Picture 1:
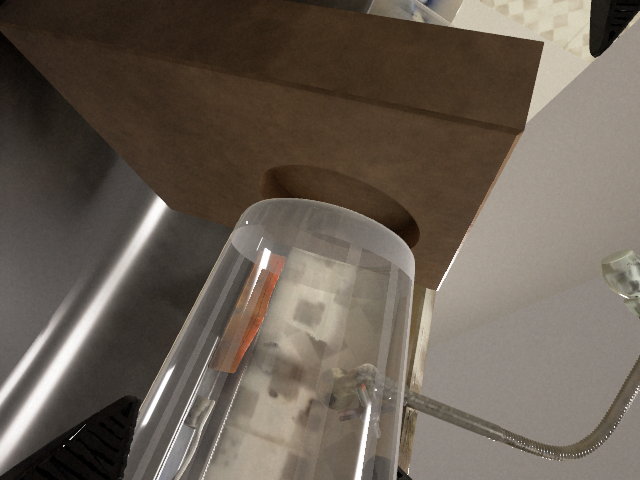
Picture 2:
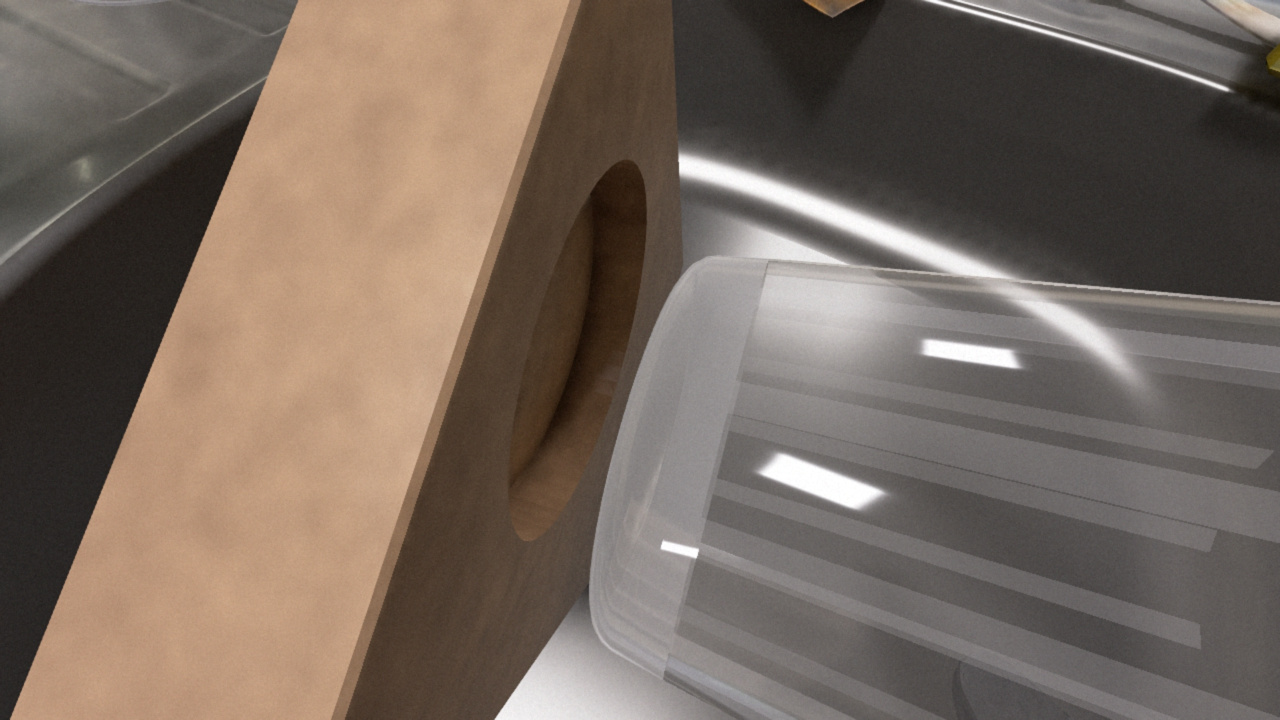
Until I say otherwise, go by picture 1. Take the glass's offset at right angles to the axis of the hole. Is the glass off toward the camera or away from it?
toward
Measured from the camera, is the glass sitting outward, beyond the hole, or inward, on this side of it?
Inward
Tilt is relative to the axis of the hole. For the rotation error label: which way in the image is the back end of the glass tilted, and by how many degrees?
Right, 4°
